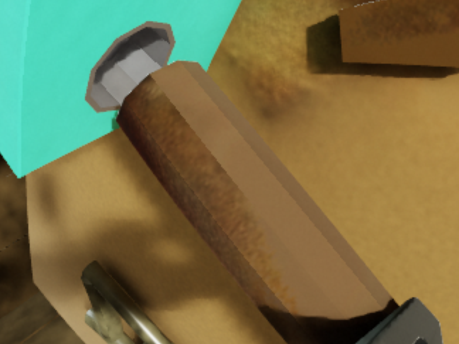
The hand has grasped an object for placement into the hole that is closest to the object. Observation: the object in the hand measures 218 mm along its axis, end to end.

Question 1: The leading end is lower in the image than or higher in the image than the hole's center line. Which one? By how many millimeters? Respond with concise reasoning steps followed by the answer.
Leading end at [158, 95], hole at [132, 68]
Gap along the axis ≈ 14.3 mm
Pushed straight in, it lands at [133, 70]
Its miss has a component of 0.7 px down in the image
Scale that way ≈ 2.77 px/mm
Offset = 0.7 / 2.77 = 0.3 mm
=> Lower, 0.3 mm
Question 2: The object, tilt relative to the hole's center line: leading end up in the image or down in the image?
Up
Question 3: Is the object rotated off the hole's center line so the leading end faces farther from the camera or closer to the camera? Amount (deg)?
0°
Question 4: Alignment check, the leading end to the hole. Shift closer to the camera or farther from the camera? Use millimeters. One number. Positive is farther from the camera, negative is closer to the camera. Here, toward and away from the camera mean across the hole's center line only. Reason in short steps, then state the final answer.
Leading end at [158, 95], hole at [132, 68]
Gap along the axis ≈ 14.3 mm
Pushed straight in, it lands at [133, 70]
Its miss has a component of 2.3 px farther from the camera
Scale that way ≈ 1.37 px/mm
Offset = 2.3 / 1.37 = 1.7 mm
=> -1.7
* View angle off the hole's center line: 60°
